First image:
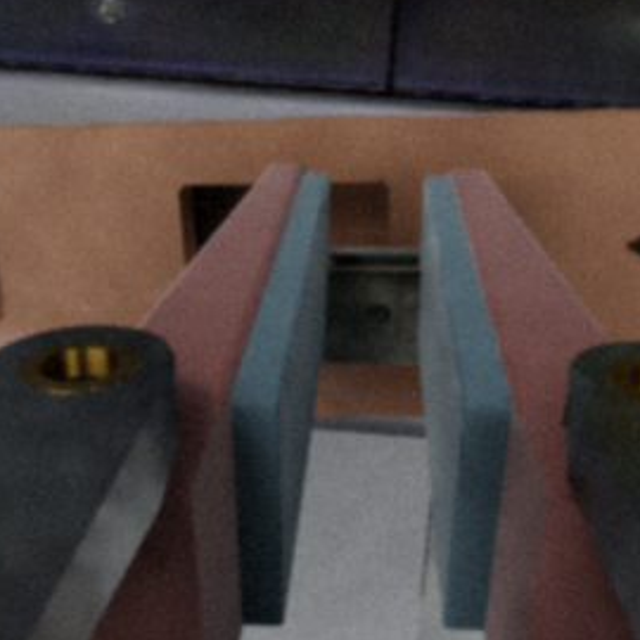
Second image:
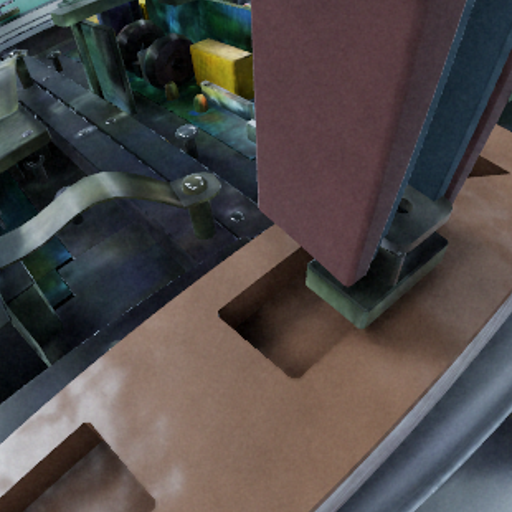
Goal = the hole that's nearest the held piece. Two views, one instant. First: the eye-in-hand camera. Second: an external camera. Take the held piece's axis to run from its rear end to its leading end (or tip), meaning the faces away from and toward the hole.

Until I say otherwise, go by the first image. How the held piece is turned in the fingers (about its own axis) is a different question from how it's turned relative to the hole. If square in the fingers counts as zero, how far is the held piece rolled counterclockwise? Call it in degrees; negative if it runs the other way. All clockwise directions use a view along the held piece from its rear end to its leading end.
1
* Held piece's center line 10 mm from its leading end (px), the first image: [356, 311]
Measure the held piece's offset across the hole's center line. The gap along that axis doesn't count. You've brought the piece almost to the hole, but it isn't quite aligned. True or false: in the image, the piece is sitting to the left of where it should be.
False
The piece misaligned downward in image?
Yes
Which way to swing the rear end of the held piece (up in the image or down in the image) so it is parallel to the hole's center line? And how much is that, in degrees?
3° up
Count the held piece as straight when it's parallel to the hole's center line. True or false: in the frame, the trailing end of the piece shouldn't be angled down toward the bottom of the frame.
True
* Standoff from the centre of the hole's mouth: 2.4 mm
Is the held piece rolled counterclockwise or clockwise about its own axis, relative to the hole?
Clockwise
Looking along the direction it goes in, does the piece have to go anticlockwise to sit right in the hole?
Yes
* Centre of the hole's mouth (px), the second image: [314, 293]
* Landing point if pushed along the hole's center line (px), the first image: [358, 288]
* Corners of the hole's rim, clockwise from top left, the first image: [177, 185], [388, 181], [390, 315], [189, 318]
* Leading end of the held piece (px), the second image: [377, 270]
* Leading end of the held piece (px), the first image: [357, 292]
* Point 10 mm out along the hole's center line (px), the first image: [277, 264]
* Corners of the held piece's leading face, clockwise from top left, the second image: [303, 283], [389, 220], [443, 259], [361, 331]
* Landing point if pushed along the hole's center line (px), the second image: [375, 278]
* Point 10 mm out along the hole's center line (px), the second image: [315, 253]
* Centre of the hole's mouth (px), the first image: [286, 251]
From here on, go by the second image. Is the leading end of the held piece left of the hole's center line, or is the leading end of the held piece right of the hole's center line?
Right
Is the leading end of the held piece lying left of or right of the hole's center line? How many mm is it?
10.3 mm right
